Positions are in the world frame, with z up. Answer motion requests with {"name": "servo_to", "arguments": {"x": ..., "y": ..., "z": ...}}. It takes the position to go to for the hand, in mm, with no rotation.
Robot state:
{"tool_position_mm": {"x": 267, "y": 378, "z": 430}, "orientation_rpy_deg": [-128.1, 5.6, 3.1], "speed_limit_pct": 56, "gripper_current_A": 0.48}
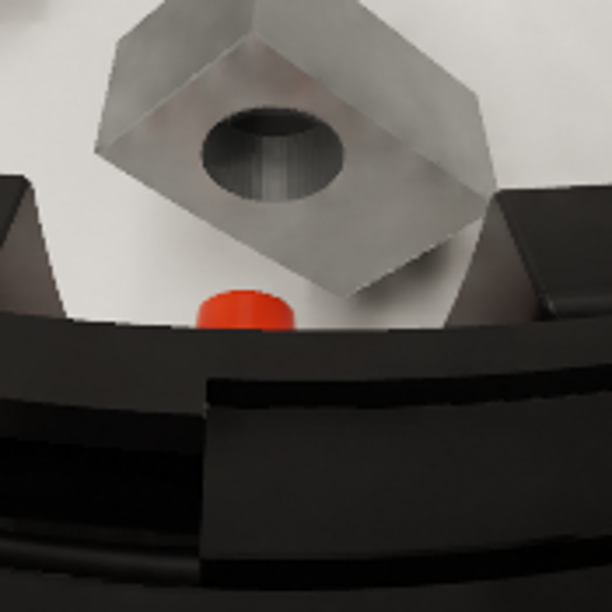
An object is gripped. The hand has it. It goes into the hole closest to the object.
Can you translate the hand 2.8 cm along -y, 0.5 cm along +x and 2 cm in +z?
{"name": "servo_to", "arguments": {"x": 272, "y": 350, "z": 450}}
